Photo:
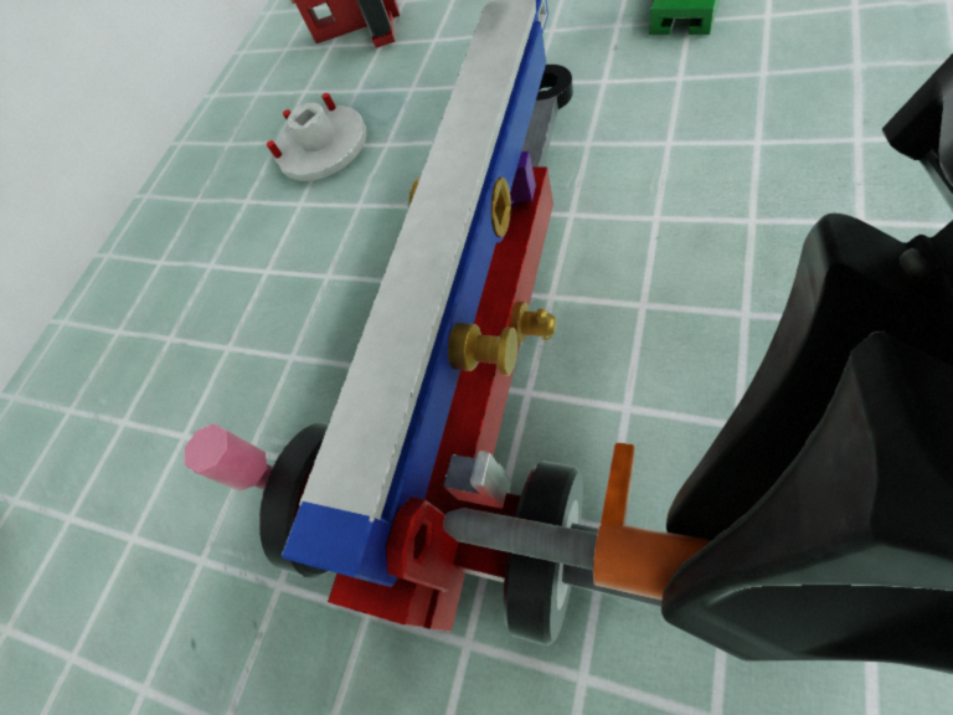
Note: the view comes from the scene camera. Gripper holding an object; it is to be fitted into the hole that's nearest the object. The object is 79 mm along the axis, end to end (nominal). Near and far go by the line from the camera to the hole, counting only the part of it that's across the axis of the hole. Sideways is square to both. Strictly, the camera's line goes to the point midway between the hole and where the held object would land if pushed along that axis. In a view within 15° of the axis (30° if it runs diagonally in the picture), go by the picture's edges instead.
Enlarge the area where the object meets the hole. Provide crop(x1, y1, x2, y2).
crop(360, 430, 560, 630)
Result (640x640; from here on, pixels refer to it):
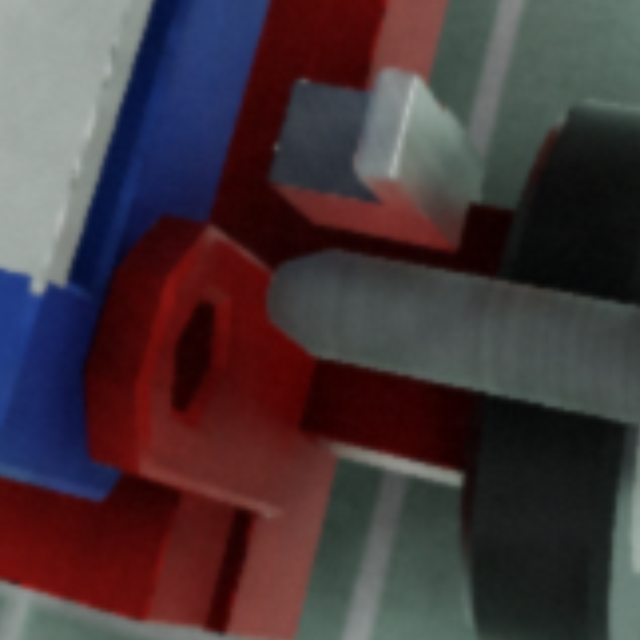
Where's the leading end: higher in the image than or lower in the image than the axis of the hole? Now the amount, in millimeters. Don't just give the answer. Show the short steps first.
Leading end at (276, 292), hole at (202, 356)
Gap along the axis ≈ 5.5 mm
Pushed straight in, it lands at (212, 278)
Its miss has a component of 78.0 px up in the image
Scale that way ≈ 13.29 px/mm
Offset = 78.0 / 13.29 = 5.9 mm
=> Higher, 5.9 mm
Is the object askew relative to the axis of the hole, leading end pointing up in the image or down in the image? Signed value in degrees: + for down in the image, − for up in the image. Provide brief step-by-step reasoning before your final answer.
Leading end at (276, 292)
20 mm back along its center line: (524, 342)
If it were straight, that would be at (525, 347)
The difference has a component of 4.3 px up in the image
At about 14.06 px/mm, that's 4.3 / 14.06 = 0.3 mm
Its rear end leans asin(0.3 / 20) = 1° that way, so its leading end points down in the image
=> 1
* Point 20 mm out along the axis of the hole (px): (444, 413)
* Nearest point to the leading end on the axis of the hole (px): (266, 371)
